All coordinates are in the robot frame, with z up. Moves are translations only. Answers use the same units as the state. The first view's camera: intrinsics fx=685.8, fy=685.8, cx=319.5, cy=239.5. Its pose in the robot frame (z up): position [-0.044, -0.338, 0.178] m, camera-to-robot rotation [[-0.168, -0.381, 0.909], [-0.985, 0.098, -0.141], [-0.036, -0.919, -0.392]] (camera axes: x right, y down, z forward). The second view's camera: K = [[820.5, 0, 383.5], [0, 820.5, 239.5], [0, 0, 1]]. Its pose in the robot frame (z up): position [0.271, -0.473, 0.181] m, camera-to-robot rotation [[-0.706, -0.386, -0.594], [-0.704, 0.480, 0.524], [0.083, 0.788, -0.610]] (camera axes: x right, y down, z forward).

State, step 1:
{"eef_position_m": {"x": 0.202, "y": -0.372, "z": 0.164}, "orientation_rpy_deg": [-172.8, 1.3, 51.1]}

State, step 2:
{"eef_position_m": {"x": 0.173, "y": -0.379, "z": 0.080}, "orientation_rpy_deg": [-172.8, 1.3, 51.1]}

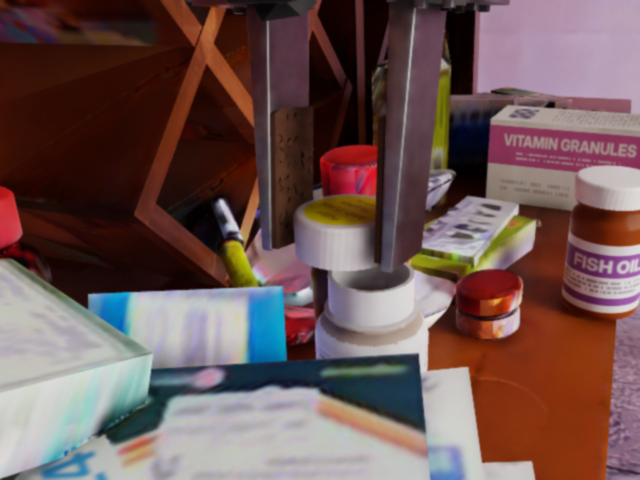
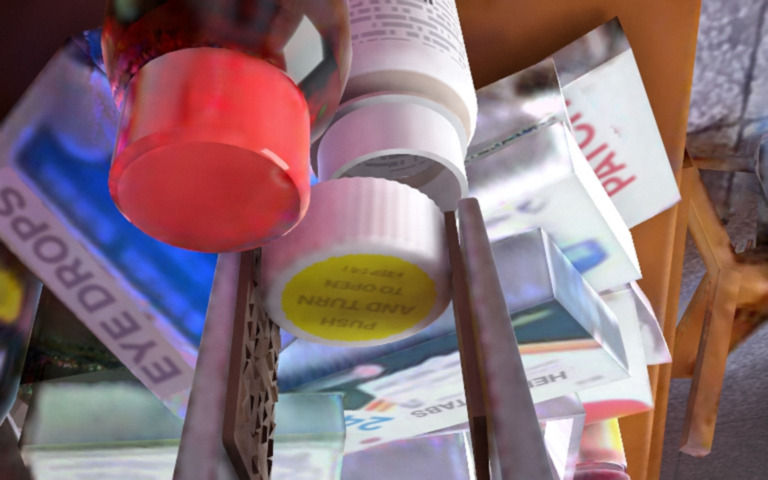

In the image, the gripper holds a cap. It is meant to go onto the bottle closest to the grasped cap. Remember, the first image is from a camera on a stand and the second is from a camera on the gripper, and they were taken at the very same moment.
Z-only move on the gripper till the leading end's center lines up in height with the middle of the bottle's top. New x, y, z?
{"x": 0.173, "y": -0.379, "z": 0.072}

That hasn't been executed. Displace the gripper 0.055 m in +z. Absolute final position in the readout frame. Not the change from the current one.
{"x": 0.173, "y": -0.379, "z": 0.135}
